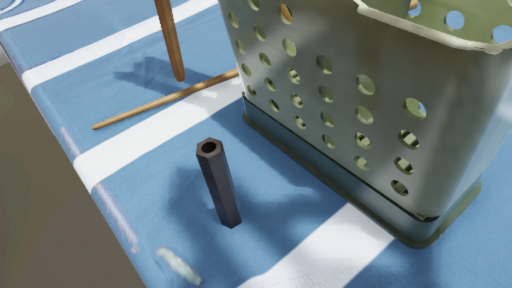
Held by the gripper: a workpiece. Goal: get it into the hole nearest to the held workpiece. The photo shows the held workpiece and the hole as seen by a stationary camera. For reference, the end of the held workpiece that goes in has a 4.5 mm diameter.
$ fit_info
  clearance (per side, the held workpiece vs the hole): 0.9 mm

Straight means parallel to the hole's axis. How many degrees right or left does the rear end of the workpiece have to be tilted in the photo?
4° left.
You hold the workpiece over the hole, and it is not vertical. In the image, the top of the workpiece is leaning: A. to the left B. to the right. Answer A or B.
B
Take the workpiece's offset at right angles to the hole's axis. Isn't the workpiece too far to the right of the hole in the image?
No
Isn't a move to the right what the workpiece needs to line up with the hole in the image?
Yes
